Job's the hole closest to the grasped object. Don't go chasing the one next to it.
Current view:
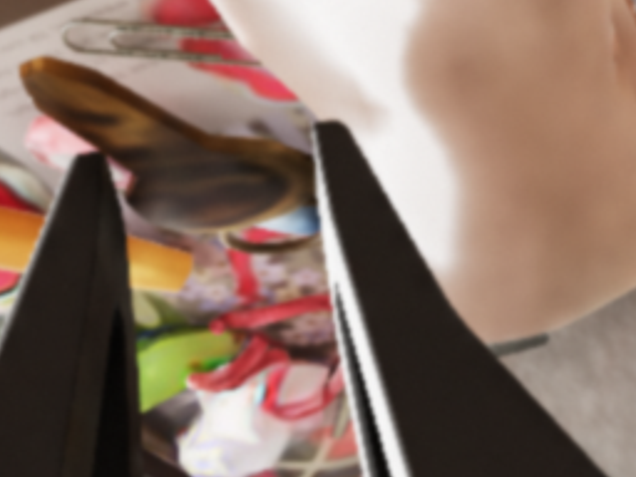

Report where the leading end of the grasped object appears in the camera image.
(314, 243)

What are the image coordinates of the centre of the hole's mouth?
(489, 350)

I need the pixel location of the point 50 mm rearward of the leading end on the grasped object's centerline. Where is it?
(67, 90)

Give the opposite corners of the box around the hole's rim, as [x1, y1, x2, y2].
[431, 329, 549, 371]

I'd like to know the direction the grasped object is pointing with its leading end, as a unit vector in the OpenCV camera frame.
[0.37, 0.39, 0.85]

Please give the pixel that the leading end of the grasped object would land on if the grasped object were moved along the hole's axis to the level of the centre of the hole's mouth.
(510, 368)

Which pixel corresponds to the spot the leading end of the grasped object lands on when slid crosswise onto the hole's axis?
(288, 220)

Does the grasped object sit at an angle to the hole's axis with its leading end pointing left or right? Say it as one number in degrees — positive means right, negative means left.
+1

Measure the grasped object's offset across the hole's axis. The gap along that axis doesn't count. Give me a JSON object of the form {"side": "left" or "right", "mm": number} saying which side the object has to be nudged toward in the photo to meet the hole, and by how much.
{"side": "left", "mm": 4}

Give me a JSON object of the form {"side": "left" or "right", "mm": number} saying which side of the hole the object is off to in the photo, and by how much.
{"side": "right", "mm": 4}

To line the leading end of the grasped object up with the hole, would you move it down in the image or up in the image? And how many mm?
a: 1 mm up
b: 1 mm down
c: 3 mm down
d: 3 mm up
d
